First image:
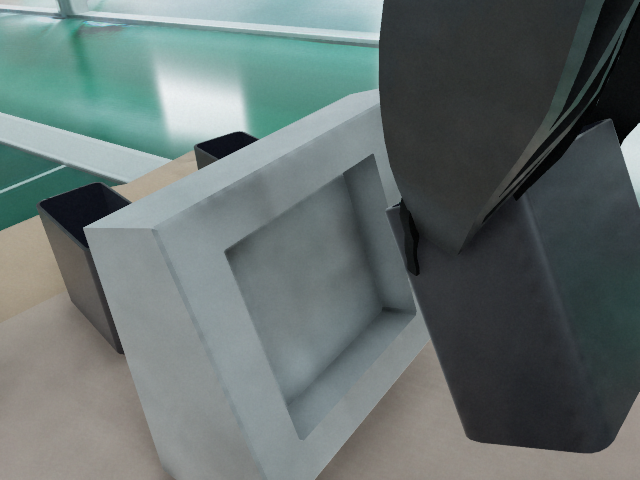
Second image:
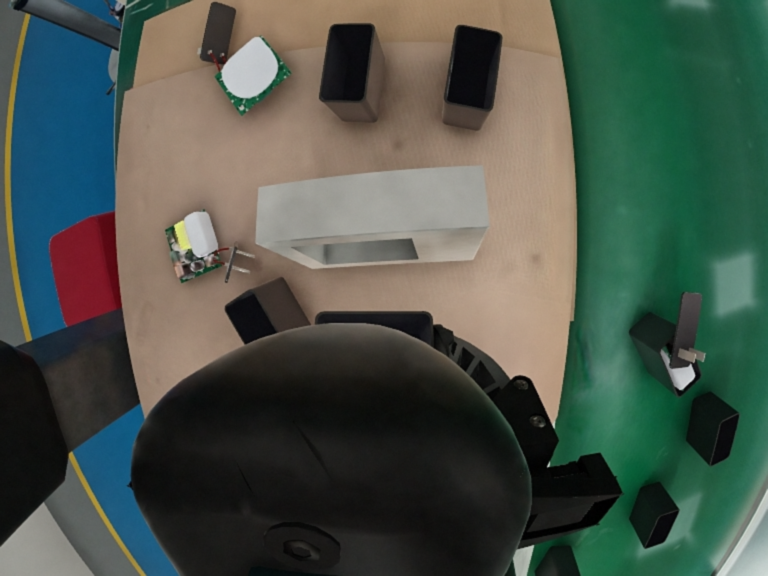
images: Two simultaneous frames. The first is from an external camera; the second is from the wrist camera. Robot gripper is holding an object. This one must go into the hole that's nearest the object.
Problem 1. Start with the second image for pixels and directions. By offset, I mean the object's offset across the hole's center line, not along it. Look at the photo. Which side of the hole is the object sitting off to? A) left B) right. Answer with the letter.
B
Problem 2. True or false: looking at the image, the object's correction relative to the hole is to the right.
False
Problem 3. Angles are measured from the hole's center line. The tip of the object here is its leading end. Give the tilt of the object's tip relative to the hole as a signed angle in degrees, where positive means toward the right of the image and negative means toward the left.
+2°
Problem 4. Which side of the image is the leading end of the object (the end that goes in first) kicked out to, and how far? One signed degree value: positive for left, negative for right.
-2°
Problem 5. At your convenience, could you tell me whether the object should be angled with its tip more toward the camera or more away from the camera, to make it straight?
Toward
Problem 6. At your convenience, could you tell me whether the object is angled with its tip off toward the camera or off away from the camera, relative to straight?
Away
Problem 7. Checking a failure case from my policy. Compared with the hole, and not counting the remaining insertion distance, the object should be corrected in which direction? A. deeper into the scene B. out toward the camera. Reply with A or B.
A
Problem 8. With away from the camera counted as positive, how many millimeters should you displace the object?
3 mm
